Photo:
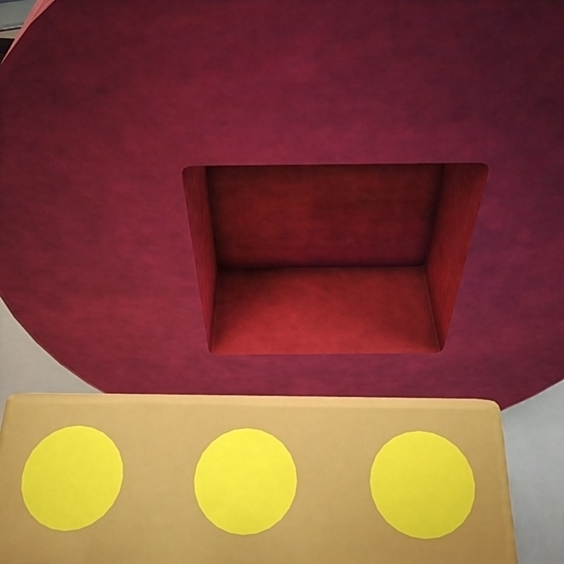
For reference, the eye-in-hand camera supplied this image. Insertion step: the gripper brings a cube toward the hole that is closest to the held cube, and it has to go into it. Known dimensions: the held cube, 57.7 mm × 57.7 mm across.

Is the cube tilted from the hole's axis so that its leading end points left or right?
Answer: Right
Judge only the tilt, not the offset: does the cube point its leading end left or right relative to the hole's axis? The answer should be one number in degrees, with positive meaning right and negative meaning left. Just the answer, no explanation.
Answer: 2
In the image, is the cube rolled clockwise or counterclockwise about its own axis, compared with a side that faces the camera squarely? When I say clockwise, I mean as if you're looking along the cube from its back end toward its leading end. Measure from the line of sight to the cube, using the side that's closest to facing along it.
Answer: Counterclockwise
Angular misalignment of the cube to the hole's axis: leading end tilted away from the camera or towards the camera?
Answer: Towards
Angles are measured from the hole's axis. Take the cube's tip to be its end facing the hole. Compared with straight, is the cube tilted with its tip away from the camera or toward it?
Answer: It's tilted with its tip toward the camera.
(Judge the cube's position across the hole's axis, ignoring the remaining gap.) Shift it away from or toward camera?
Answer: Away
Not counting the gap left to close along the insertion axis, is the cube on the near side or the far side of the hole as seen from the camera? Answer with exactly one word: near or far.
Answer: near
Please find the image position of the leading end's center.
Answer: (263, 440)
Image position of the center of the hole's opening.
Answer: (329, 272)
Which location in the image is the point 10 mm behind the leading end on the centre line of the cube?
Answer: (261, 508)
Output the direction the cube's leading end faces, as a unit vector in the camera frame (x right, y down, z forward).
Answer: [0.02, -0.91, 0.40]
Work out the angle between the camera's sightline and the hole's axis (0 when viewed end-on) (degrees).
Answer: 46
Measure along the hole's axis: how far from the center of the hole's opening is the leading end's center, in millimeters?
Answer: 50 mm
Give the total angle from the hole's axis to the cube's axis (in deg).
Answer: 20
